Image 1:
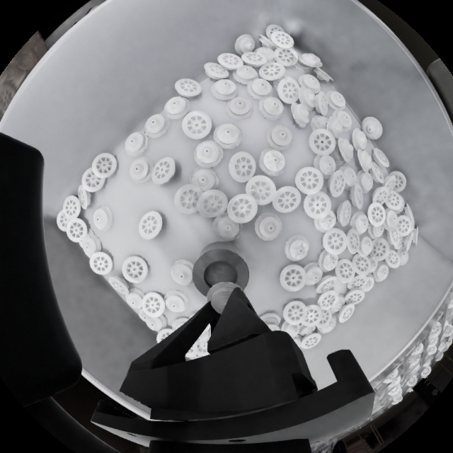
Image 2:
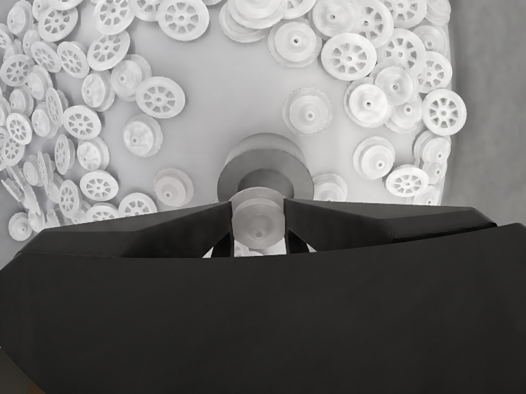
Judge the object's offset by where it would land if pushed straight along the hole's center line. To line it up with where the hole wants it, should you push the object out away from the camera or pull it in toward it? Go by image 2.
Push out
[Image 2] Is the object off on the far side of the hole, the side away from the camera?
No
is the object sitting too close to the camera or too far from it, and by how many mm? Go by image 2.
too close to the camera, 5.9 mm
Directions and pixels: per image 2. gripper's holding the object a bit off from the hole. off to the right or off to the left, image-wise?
to the left
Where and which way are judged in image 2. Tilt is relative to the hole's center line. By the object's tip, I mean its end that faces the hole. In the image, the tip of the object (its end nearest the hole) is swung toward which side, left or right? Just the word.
left
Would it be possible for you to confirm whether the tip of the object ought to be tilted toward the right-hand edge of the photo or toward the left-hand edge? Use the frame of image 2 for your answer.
It ought to be tilted toward the right-hand edge.
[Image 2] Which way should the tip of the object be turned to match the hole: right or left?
Right
